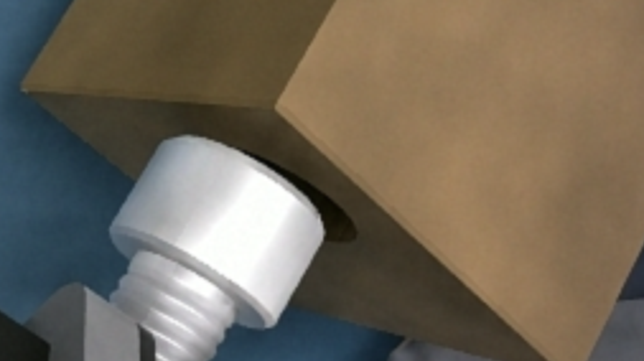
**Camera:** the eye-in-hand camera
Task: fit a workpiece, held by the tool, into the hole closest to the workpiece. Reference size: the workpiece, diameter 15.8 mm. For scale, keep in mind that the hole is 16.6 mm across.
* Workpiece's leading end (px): (246, 182)
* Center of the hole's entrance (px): (274, 194)
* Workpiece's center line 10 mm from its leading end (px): (187, 282)
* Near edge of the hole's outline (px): (289, 170)
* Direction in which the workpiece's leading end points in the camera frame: [0.51, -0.83, 0.23]
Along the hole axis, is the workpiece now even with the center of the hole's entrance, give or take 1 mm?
No
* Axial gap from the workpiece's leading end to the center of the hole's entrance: 2.9 mm
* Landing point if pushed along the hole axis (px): (262, 153)
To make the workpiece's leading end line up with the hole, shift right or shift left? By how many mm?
Right, 2.7 mm
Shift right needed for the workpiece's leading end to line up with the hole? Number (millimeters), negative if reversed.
2.7
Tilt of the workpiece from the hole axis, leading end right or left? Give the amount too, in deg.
Right, 1°
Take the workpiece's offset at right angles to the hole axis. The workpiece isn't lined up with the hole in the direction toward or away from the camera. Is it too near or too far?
Too near
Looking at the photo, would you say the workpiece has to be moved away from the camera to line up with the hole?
Yes
